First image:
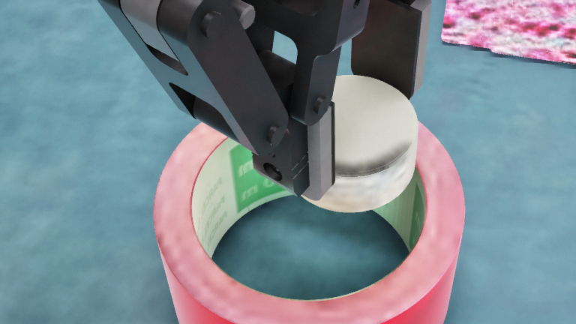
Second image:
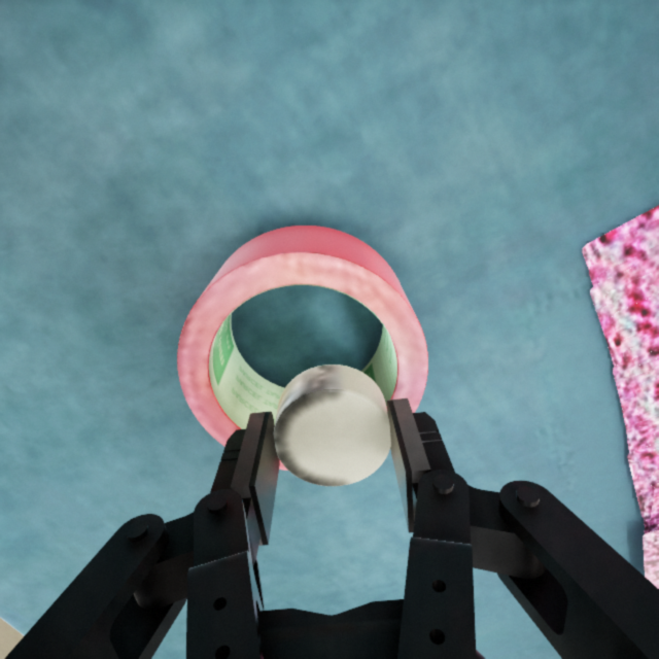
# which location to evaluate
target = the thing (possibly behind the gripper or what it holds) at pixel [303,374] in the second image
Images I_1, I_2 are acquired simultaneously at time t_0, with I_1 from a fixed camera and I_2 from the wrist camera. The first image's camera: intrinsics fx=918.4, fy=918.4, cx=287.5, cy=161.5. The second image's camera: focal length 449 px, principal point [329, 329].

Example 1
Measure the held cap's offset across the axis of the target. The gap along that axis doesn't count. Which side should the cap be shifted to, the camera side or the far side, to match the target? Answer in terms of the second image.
The camera side, 7.1 mm.
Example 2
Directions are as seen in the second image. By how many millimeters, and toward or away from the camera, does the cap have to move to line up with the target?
7.1 mm toward the camera.
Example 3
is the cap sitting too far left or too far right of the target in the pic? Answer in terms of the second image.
too far right
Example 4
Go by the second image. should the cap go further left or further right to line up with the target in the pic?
further left
